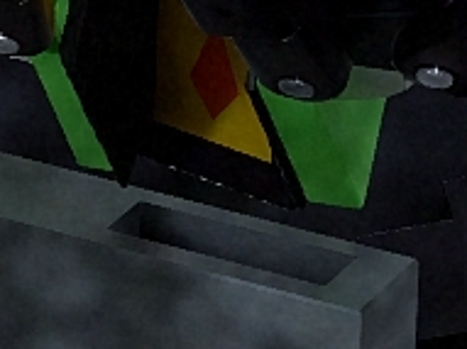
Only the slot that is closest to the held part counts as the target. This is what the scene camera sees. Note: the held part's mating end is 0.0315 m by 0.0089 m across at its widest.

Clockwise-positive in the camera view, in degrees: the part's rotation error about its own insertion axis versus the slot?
9.7°
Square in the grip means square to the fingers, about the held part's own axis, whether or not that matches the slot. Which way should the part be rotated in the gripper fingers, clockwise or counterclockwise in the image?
Counterclockwise
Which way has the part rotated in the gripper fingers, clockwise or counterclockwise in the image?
Clockwise
